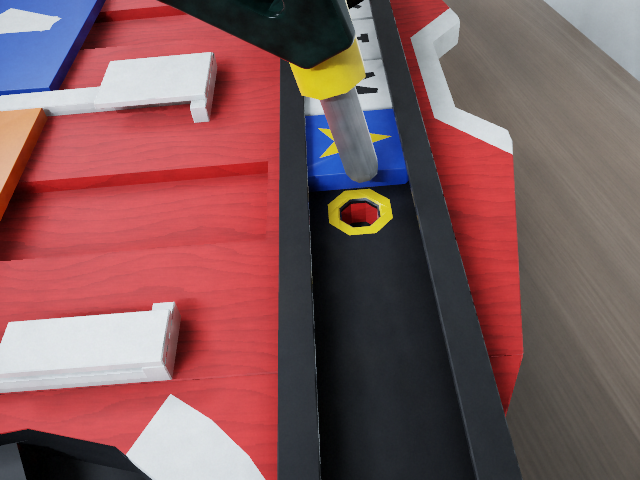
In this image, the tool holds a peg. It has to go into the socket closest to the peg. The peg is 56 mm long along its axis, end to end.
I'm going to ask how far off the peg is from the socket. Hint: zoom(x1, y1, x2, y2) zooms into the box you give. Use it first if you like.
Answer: zoom(240, 30, 460, 250)
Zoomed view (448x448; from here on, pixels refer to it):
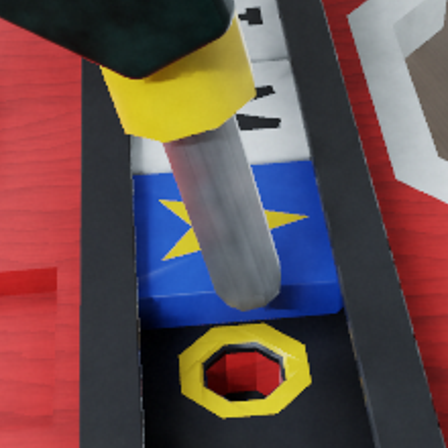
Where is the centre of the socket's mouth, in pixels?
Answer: (243, 369)
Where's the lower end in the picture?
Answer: (253, 294)
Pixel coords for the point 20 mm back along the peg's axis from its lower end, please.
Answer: (213, 172)
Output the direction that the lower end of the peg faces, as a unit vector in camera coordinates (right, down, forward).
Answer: [0.30, 0.69, 0.66]
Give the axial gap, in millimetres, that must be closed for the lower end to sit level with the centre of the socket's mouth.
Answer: 10.0 mm
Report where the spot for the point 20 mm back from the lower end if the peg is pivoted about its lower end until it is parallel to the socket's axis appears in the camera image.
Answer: (250, 172)
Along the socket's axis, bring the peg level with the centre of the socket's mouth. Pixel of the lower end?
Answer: (254, 347)
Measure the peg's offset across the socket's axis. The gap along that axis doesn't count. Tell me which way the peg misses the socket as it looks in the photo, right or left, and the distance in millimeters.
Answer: Right, 1.6 millimeters
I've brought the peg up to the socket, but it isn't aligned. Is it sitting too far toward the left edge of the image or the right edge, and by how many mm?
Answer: The right edge, 1.6 mm
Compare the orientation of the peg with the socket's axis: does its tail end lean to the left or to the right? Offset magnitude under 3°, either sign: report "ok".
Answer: left
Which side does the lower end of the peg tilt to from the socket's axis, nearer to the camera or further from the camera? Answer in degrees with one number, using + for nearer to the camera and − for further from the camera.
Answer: +3
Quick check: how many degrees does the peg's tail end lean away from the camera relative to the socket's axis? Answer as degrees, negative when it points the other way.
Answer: +3
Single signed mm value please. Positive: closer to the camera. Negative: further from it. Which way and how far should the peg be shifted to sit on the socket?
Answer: 4.3
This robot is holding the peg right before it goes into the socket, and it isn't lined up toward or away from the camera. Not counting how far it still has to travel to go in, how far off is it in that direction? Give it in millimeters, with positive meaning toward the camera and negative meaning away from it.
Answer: -4.3 mm
